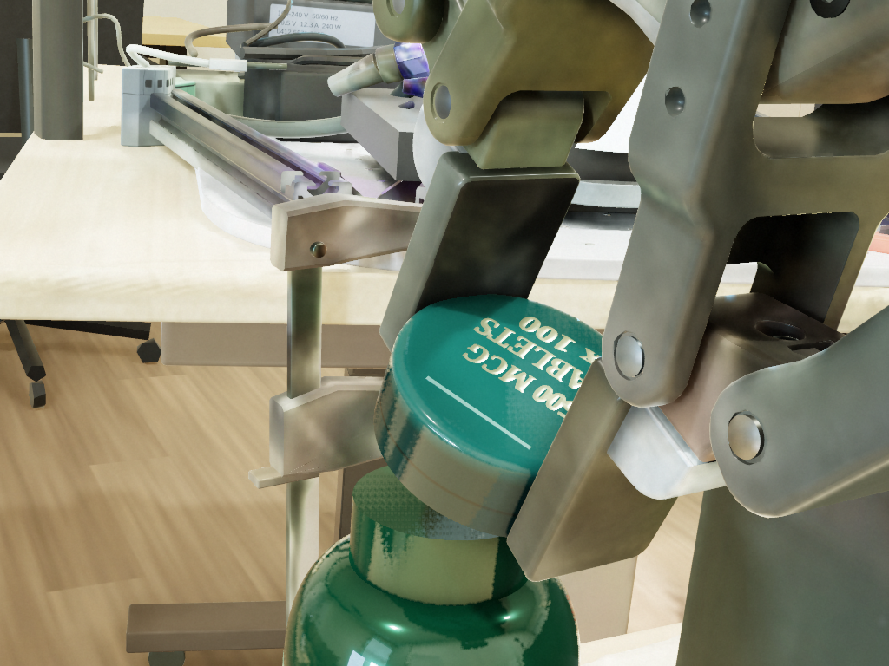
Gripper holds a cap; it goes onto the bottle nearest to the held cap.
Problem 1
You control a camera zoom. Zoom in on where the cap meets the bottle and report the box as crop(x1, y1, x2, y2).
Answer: crop(220, 176, 710, 666)
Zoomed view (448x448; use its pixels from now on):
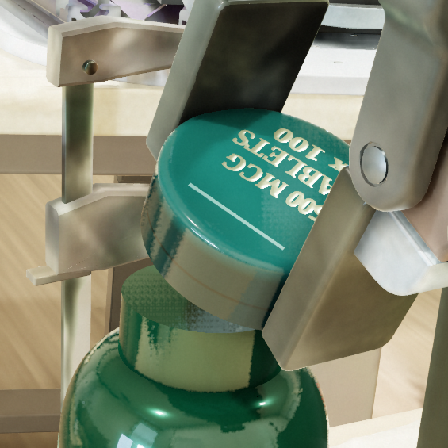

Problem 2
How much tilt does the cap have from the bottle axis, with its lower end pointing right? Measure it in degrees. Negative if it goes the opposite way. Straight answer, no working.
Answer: -11

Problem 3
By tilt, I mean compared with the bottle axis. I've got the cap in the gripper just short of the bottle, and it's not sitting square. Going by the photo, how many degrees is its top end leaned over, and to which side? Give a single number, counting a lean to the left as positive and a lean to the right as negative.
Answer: -11°
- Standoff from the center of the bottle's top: 14.1 mm
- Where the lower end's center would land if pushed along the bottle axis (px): x=248, y=318
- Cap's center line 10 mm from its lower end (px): x=272, y=199
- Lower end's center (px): x=255, y=242

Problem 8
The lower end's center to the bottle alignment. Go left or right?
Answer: Left

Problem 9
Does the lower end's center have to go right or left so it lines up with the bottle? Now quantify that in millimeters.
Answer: 7.7 mm left
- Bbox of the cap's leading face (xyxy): [139, 163, 368, 334]

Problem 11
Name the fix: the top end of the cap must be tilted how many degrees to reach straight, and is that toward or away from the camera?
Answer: 21 degrees away from the camera

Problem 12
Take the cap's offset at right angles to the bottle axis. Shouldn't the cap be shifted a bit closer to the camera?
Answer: No

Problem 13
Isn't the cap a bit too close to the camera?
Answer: Yes
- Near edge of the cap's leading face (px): x=240, y=328
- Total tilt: 24°
